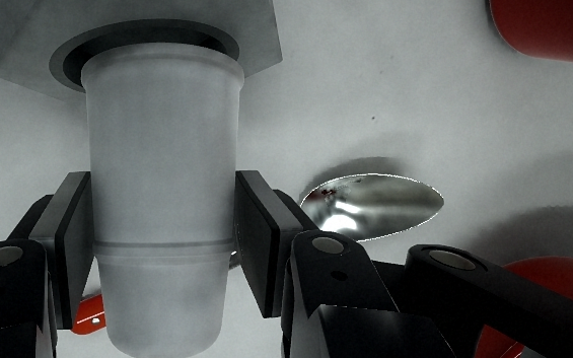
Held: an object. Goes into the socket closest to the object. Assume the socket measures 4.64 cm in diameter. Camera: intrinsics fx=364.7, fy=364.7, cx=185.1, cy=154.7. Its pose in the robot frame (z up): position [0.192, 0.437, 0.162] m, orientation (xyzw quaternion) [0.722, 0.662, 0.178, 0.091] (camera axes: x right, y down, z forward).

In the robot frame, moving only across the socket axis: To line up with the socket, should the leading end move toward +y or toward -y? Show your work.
Move to the right ≈ -4.3 mm, along [-0.02, 1.00, 0.04]
Move away from the viewer ≈ -0.3 mm, along [0.51, 0.05, -0.86]
y: -4.3 × 1.0 + -0.3 × 0.05 = -4.3 mm
=> -y

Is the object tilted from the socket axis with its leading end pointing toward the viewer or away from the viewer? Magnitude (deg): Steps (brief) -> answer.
If it were straight, the object would be seen about 69° from end-on
It's seen about 69° from end-on
Its rear end leans 69 - 69 = 0°
=> 0°

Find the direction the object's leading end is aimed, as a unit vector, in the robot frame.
[-0.85, 0.11, -0.51]

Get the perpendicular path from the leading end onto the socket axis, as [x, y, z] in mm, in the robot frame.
[0.0, -4.4, 0.0]

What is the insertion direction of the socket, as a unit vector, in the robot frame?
[-0.86, 0.00, -0.51]

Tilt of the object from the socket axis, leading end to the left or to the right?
Right

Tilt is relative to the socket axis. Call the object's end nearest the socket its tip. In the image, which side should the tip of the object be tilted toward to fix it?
Left

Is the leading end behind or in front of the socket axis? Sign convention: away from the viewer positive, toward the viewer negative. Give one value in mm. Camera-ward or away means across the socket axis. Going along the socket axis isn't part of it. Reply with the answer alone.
0.3

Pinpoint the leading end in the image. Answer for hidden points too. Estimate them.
(163, 78)

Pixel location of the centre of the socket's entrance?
(147, 67)

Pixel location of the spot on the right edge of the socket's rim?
(226, 59)

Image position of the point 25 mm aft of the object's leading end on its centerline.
(164, 164)

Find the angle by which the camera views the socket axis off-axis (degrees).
67

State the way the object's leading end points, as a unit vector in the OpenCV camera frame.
[-0.01, -0.99, 0.16]

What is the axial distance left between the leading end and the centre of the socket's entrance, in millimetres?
3.6

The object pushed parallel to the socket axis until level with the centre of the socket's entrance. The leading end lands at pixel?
(162, 66)
